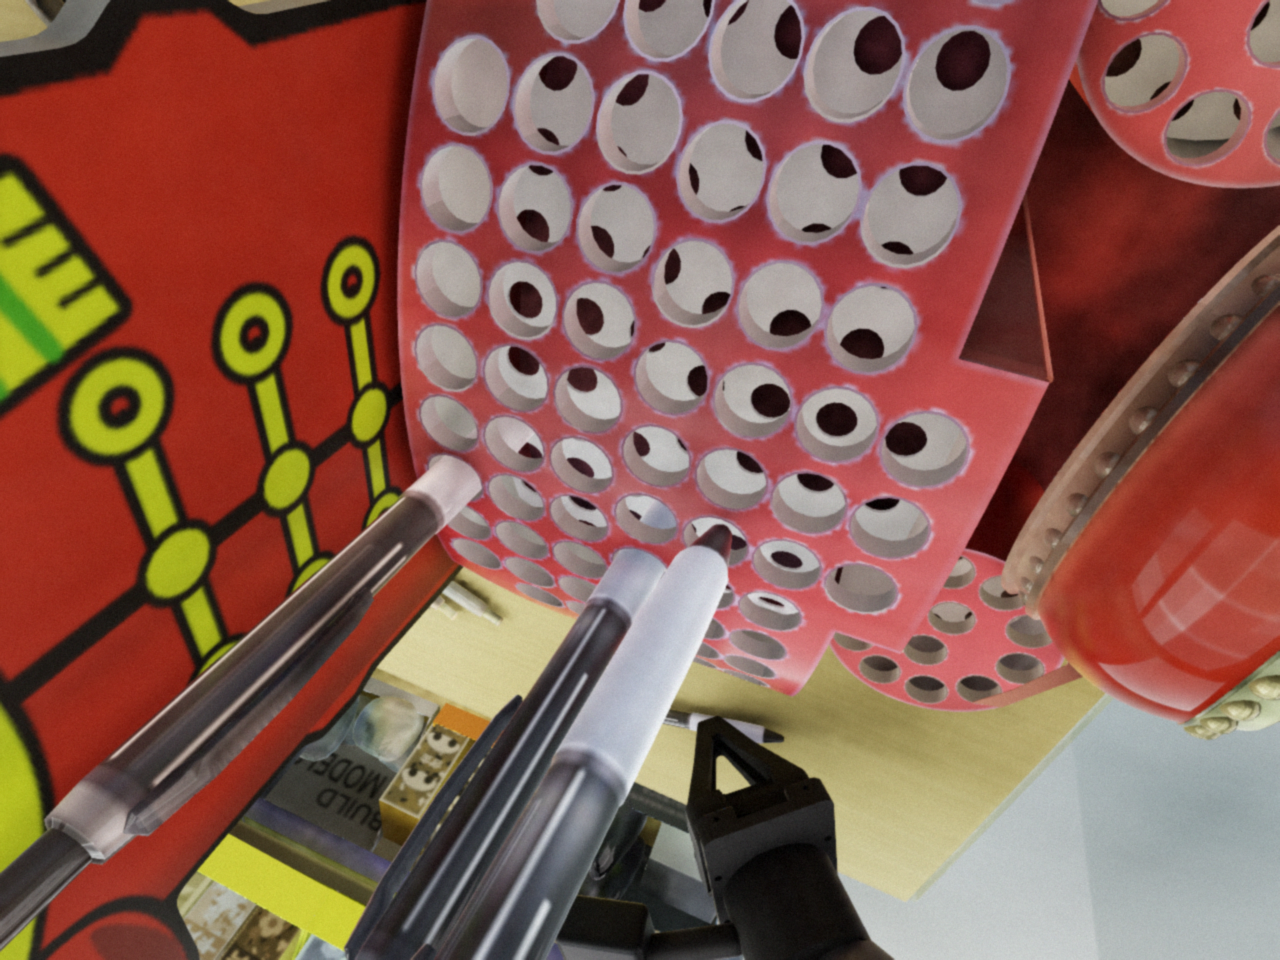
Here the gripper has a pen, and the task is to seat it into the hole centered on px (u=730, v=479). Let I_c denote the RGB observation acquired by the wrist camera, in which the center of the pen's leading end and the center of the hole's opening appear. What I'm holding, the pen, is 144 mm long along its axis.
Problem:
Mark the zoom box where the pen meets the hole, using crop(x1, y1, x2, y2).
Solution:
crop(530, 390, 840, 700)
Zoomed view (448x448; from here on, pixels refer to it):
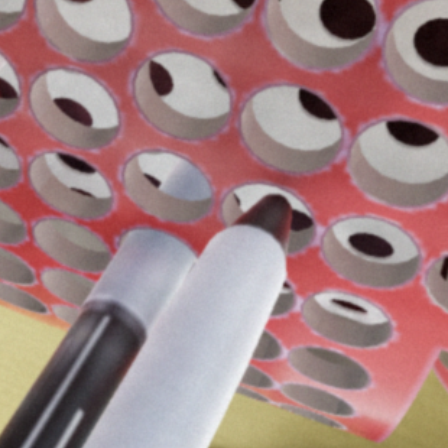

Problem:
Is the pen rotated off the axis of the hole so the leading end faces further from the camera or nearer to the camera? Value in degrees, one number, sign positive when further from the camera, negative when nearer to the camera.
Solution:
2

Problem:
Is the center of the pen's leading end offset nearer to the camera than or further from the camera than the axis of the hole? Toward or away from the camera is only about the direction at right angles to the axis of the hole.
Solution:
further

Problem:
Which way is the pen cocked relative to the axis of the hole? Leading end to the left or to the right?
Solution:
right

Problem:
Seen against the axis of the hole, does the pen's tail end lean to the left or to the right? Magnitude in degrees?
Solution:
left, 3°

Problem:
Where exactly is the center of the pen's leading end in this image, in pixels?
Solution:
(279, 201)

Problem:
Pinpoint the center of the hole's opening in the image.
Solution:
(289, 129)

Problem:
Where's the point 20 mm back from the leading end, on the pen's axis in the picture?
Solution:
(227, 296)

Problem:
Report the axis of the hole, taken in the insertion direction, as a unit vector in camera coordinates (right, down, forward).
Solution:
[0.35, -0.55, 0.76]

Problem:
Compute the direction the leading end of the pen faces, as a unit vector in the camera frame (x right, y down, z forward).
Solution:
[0.38, -0.50, 0.78]

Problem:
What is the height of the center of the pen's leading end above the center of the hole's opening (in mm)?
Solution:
2 mm

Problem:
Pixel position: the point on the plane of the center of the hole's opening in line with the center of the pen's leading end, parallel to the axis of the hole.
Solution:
(283, 191)
